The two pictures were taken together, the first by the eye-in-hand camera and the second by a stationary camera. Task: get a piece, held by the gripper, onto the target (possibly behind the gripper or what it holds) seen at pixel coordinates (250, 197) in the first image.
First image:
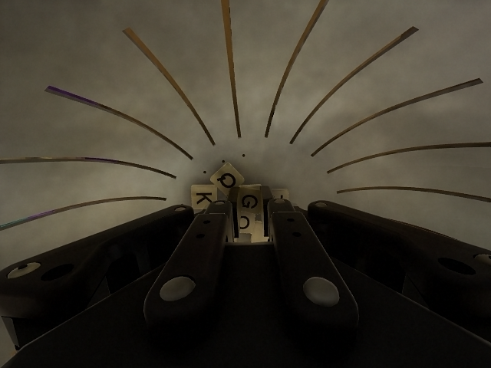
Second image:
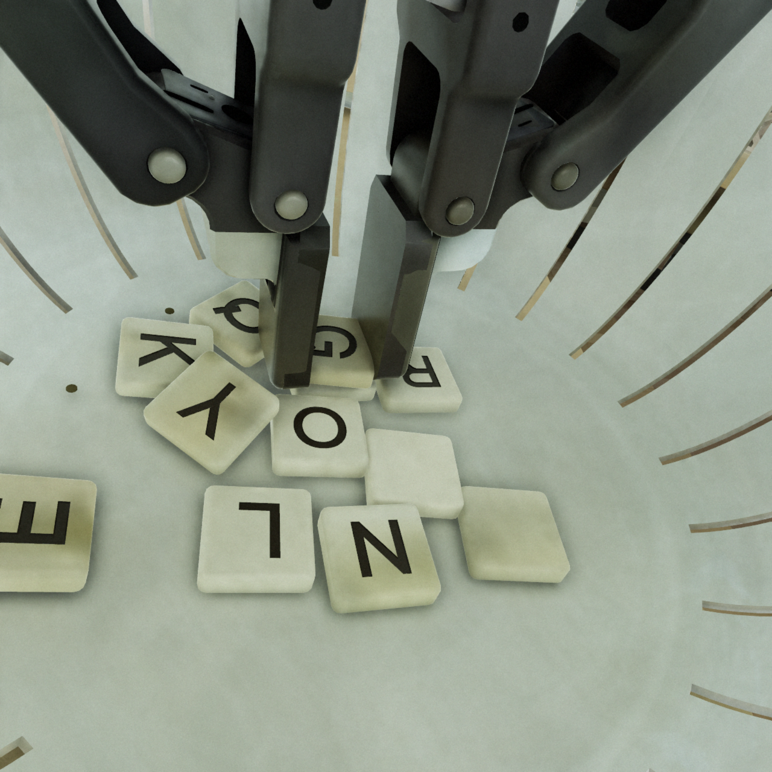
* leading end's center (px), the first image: (249, 199)
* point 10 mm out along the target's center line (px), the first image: (251, 202)
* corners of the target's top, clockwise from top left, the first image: (236, 186), (262, 185), (263, 208), (238, 210)
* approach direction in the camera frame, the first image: [-0.05, -0.24, 0.97]
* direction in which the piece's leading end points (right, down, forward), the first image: [0.01, -0.27, 0.96]
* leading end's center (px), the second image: (328, 356)
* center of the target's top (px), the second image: (328, 359)
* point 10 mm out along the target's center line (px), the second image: (337, 325)
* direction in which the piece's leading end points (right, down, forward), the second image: [-0.19, 0.69, 0.70]
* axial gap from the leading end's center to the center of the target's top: 1.3 mm
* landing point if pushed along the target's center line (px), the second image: (327, 361)
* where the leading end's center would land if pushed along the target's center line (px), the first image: (249, 198)

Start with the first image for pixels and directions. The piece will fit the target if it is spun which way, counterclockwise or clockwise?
counterclockwise

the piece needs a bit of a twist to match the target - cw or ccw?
ccw

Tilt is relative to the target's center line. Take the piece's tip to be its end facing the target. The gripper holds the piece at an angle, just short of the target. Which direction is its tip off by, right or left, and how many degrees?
Right, 4 degrees

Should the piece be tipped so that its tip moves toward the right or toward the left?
Its tip should move toward the left.

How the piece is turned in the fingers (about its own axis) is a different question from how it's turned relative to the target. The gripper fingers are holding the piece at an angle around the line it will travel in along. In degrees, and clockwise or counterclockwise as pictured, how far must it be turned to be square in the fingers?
13 degrees, counterclockwise

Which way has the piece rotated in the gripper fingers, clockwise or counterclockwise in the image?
Clockwise

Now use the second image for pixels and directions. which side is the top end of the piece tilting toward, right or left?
left

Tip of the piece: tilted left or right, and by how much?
Right by 3°
